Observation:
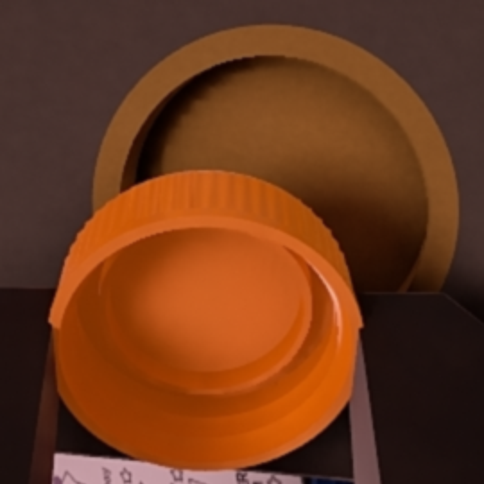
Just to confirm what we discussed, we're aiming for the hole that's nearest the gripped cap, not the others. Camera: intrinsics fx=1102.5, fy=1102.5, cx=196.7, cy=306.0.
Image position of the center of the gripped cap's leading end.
(205, 290)
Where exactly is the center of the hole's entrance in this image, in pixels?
(269, 214)
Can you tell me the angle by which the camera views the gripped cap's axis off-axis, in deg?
34°
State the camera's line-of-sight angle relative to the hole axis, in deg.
15°
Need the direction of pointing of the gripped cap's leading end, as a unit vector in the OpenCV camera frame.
[0.01, -0.57, 0.82]
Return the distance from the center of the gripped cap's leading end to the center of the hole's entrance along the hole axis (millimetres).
14 mm
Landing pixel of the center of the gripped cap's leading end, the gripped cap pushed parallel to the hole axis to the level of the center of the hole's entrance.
(230, 256)
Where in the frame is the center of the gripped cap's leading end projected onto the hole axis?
(247, 244)
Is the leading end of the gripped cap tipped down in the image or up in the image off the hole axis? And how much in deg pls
Up, 17°
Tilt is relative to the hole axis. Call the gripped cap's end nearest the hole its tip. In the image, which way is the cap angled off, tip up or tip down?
Tip up
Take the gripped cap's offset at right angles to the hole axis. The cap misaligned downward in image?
Yes
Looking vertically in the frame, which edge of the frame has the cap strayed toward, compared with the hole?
The bottom edge
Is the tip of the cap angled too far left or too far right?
Too far left
